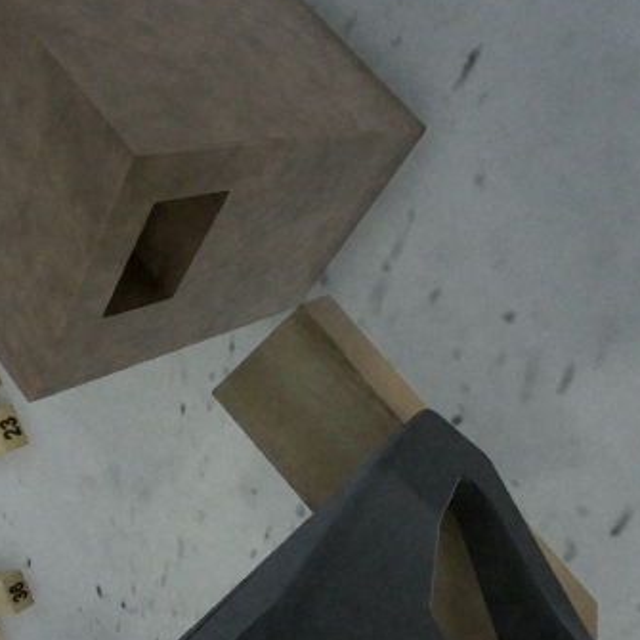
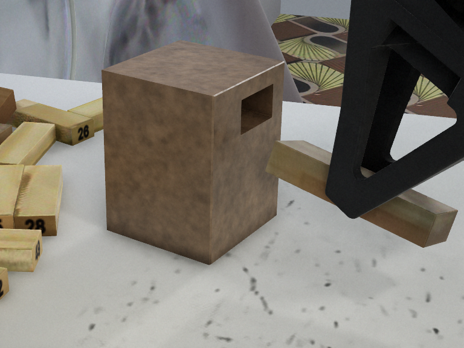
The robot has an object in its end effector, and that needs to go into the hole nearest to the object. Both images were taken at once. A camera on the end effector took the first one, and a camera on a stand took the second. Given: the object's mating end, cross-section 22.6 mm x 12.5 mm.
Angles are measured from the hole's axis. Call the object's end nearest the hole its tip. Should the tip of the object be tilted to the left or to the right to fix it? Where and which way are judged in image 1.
The tip should be tilted to the right.
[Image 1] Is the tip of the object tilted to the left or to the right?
The tip is tilted to the left.
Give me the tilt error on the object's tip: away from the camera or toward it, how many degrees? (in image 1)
Toward the camera, 9.1°
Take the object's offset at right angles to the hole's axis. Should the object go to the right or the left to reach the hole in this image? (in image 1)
The left
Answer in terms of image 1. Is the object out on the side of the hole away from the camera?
Yes
